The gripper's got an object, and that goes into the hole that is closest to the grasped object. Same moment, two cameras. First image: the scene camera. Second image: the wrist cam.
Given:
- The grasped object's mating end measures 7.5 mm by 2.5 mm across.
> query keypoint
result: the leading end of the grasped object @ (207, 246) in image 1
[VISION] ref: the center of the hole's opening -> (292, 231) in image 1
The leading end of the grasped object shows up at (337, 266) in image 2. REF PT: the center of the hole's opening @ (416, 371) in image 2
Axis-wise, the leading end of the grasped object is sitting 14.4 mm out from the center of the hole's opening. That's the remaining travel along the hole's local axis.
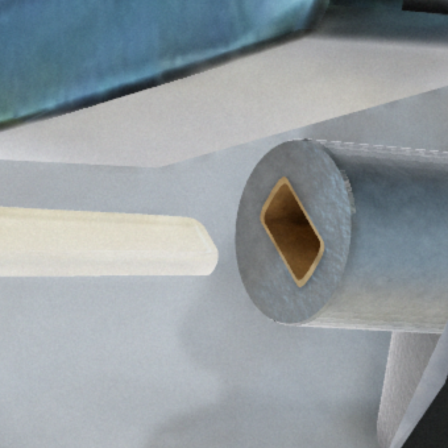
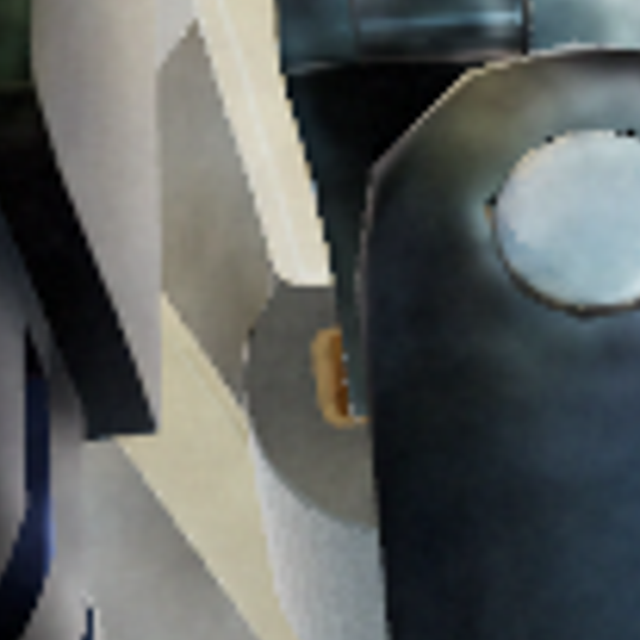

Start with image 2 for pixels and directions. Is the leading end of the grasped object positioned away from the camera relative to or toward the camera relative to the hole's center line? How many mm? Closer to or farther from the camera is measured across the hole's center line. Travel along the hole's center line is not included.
Toward, 0.5 mm

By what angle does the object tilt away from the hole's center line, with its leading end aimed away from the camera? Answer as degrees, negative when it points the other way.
0

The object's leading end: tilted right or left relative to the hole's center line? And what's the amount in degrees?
Right, 2°
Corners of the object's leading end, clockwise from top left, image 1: (199, 216), (226, 261), (215, 277), (188, 231)
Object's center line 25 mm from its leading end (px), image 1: (23, 238)
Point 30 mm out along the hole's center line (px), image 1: (74, 215)
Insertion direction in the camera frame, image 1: [0.78, 0.05, 0.62]
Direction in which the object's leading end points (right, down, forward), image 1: [0.76, 0.03, 0.65]
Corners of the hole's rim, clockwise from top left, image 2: (324, 334), (501, 322), (509, 407), (328, 420)
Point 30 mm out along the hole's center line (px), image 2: (399, 101)
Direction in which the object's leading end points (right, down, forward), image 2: [0.05, 0.57, 0.82]
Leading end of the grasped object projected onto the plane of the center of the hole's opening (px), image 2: (349, 384)
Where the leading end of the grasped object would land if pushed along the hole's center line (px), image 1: (309, 253)
